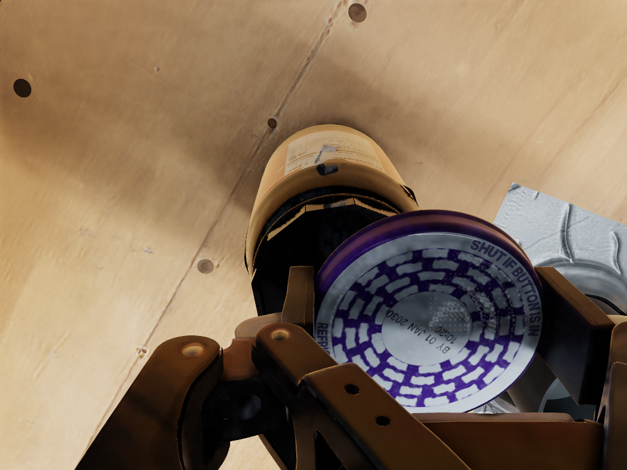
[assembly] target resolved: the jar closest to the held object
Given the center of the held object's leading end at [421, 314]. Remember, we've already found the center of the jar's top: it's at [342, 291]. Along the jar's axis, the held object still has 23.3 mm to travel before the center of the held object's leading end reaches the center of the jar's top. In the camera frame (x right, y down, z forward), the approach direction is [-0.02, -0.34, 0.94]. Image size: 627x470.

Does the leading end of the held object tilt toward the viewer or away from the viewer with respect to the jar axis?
toward

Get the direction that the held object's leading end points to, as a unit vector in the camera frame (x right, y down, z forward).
[-0.01, -0.43, 0.90]

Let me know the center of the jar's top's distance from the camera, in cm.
18.5 cm

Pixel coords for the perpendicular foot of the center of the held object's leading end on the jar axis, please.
[348, 326]

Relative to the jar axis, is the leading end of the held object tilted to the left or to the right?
right

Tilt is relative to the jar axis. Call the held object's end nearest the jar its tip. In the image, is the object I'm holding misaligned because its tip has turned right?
Yes

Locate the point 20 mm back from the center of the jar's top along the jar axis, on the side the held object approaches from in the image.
[347, 321]

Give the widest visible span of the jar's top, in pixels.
180

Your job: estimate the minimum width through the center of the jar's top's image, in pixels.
163

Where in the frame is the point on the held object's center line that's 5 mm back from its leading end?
[425, 324]

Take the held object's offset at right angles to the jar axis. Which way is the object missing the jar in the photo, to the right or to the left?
It's missing it to the right.

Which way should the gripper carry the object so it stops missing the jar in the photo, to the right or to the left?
It should carry it to the left.

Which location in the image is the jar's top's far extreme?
[365, 367]

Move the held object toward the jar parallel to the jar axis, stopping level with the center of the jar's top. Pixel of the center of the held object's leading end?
[407, 281]

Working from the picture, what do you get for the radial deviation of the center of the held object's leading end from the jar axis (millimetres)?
21.6
